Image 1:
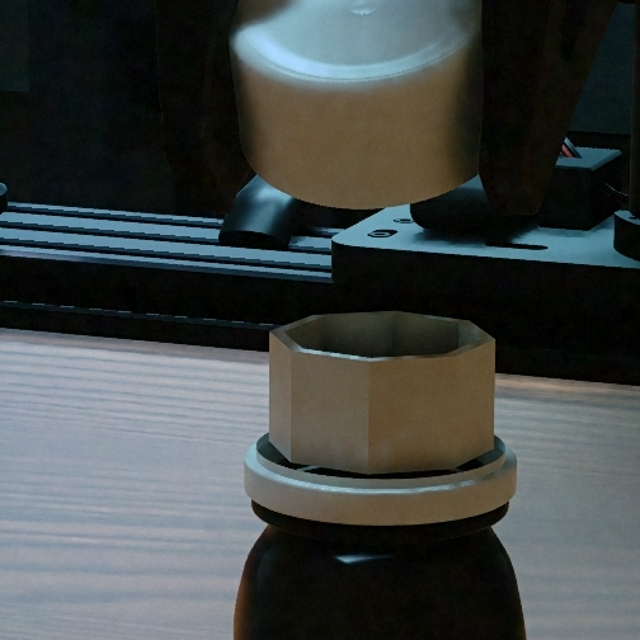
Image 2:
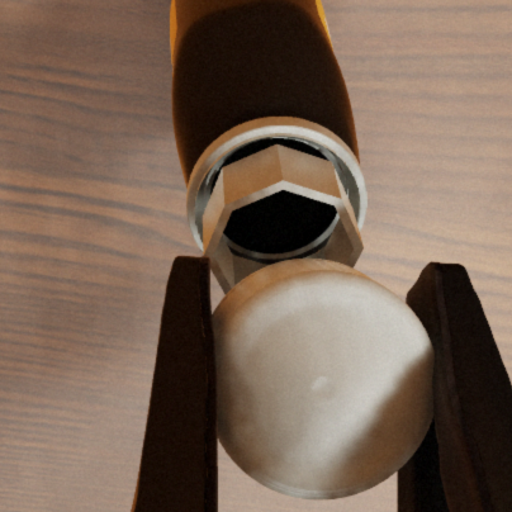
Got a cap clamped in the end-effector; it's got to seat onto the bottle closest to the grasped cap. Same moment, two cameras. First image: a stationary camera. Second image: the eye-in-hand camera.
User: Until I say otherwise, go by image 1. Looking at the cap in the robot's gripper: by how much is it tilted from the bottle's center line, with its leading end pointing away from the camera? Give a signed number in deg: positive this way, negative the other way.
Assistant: 27

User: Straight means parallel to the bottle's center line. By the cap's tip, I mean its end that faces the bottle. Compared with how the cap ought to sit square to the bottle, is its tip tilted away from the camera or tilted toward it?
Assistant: Away from the camera

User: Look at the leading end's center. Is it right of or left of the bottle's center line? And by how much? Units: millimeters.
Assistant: left, 0.7 mm

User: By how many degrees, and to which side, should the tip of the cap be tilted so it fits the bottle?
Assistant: 6° to the left

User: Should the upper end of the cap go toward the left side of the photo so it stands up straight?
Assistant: No

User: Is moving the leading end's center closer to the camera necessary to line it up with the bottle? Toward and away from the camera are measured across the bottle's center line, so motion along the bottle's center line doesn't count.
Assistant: yes

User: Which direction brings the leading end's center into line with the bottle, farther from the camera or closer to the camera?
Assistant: closer

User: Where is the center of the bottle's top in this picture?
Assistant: (382, 335)

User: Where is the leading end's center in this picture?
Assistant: (377, 125)

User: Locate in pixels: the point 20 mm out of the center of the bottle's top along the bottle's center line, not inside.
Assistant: (384, 153)

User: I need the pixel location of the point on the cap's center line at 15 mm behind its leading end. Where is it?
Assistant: (363, 11)

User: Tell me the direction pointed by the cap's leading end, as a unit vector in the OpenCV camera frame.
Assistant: [0.04, 0.75, 0.66]

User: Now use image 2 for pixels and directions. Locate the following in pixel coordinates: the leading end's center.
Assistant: (305, 365)

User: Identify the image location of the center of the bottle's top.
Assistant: (283, 252)

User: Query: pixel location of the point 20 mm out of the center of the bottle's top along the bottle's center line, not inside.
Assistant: (295, 328)

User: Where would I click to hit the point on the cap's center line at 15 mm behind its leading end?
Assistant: (323, 387)

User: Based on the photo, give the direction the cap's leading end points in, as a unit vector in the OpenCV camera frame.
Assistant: [-0.04, -0.12, 0.99]

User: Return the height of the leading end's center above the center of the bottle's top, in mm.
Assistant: 22.2 mm

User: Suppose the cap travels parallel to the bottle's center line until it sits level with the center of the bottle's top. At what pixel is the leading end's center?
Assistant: (291, 278)

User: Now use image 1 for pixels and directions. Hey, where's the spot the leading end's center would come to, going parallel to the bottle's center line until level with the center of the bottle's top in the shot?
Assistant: (375, 324)
